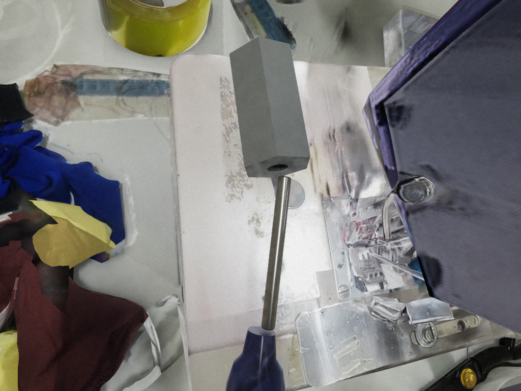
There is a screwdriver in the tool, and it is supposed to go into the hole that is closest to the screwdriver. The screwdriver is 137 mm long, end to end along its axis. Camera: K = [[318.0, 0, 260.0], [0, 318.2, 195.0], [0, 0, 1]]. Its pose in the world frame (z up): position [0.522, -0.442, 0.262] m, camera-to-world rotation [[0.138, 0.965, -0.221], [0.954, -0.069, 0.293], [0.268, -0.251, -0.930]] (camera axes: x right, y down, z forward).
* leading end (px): (284, 177)
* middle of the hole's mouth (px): (277, 167)
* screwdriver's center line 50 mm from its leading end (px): (270, 322)
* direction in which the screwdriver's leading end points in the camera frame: [0.10, -0.99, 0.08]
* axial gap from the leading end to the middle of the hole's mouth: 2.8 mm
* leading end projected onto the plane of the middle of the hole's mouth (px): (283, 169)
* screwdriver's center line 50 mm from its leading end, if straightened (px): (309, 327)
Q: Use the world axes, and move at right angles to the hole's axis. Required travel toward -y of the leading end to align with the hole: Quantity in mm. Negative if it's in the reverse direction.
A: 2.9
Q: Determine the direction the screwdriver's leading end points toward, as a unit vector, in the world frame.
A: [-0.96, 0.19, 0.20]
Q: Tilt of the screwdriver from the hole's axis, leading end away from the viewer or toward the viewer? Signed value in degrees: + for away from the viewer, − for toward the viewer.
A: -7.0
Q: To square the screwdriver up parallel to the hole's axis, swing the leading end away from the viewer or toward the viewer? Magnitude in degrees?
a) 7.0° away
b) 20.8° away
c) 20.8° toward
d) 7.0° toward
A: a
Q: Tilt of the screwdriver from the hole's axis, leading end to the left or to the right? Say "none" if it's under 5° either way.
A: right
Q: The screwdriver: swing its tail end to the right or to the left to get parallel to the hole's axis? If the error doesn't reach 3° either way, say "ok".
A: right
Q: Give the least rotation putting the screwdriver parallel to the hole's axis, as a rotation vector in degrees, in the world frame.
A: [0, -12, 11]
